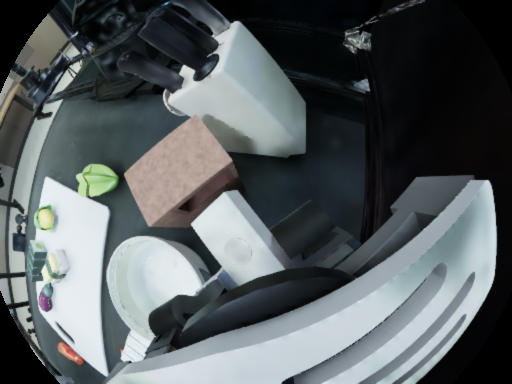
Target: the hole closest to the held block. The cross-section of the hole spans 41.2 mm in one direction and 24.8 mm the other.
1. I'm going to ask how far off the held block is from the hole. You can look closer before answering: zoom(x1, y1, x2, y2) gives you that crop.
zoom(140, 140, 300, 300)
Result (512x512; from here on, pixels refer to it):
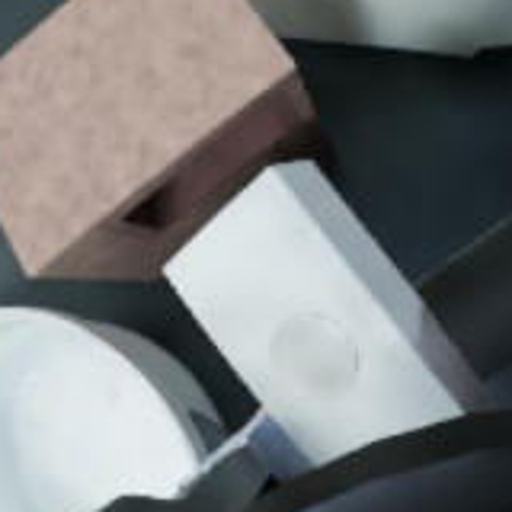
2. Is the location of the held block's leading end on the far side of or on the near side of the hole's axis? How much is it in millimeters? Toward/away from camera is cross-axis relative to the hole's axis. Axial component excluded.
Hard to tell from this view: somewhere between 1.0 mm to the far side and 11.0 mm to the far side. I'd look again from closer, or from another side.
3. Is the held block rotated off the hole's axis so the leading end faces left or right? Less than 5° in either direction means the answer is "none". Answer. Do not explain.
none
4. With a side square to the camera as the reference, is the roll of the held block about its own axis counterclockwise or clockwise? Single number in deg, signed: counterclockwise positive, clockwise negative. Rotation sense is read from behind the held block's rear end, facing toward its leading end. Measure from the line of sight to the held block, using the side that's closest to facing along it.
29
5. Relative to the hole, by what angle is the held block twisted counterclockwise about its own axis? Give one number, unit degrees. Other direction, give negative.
21
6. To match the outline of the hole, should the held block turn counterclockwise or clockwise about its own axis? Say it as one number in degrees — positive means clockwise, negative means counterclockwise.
21
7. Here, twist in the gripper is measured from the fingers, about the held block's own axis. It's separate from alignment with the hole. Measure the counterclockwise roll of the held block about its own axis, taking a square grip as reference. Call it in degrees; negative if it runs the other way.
15
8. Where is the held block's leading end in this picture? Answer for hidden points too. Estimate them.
x=235, y=213
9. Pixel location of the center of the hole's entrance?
x=208, y=173
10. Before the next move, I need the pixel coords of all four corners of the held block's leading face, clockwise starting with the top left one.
x=159, y=269, x=269, y=163, x=311, y=157, x=209, y=251
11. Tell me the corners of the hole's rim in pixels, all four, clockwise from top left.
x=119, y=220, x=268, y=104, x=287, y=132, x=160, y=230
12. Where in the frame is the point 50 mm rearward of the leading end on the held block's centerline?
x=369, y=386
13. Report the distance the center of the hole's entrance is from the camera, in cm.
14.2 cm
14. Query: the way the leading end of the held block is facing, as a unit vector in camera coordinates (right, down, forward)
[-0.62, -0.77, 0.14]
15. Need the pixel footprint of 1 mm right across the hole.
4.3
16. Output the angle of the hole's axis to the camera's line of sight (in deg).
72°
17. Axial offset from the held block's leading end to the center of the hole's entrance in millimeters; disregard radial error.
11.0 mm
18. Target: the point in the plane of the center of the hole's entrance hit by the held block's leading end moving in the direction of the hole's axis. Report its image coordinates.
x=209, y=176
